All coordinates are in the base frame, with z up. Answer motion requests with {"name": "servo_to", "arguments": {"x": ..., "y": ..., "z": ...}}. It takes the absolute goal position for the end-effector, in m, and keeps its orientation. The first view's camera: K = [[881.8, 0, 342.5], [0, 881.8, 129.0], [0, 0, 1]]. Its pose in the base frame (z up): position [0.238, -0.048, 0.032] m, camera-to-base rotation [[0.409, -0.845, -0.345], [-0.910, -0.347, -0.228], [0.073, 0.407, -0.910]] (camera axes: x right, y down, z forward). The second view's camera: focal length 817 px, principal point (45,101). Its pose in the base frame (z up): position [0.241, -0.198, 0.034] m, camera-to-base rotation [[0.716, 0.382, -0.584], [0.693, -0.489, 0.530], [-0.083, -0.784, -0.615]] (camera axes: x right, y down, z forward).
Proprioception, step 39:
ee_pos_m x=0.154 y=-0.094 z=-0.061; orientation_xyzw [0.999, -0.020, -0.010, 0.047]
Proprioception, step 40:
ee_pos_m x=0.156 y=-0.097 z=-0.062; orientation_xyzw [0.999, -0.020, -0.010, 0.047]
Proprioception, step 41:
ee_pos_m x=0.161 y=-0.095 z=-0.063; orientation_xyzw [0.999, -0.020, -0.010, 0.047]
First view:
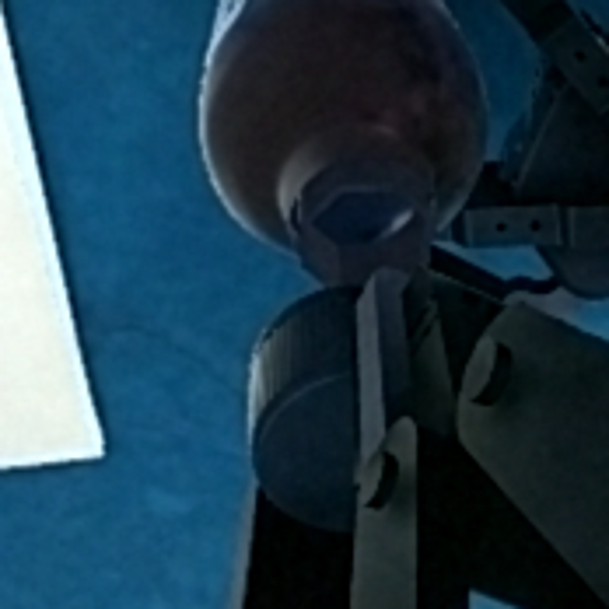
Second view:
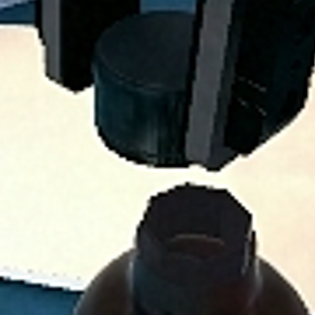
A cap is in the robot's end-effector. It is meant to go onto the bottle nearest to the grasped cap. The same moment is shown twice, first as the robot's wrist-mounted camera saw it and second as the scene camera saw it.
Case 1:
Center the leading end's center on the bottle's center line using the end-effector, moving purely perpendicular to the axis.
{"name": "servo_to", "arguments": {"x": 0.170, "y": -0.096, "z": -0.063}}

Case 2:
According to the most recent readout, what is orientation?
[0.999, -0.020, -0.010, 0.047]

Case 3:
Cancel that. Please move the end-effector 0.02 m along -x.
{"name": "servo_to", "arguments": {"x": 0.141, "y": -0.095, "z": -0.063}}
